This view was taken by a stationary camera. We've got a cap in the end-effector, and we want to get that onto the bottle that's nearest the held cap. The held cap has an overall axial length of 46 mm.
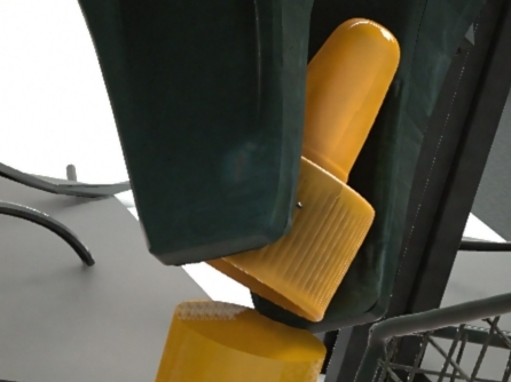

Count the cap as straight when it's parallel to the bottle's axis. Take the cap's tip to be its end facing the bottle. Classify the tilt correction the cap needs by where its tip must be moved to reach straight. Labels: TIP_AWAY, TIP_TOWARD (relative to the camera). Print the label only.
TIP_AWAY
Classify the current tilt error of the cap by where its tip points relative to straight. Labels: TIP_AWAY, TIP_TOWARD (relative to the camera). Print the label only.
TIP_TOWARD
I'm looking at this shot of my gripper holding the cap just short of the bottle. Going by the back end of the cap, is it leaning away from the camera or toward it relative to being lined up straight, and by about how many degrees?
Away from the camera, 19.7°
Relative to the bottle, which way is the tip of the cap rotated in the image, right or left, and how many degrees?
Left, 13.9 degrees
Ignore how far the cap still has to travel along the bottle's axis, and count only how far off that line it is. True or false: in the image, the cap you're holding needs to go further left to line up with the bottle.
False
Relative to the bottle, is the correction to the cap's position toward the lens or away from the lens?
Away from the lens
